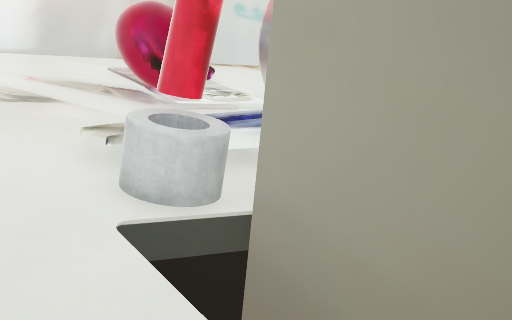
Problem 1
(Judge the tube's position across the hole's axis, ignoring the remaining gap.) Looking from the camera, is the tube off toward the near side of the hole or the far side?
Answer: Far side

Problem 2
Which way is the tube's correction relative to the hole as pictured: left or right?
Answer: Right

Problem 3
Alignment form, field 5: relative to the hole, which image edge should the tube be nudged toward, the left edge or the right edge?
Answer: Right edge

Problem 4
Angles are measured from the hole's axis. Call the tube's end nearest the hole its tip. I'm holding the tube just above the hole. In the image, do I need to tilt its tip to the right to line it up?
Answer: Yes

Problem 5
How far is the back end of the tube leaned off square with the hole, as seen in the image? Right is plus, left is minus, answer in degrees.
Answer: 7°

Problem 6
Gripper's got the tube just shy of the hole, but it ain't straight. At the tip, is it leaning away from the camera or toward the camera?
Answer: Toward

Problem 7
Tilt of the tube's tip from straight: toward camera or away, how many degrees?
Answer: Toward, 4°
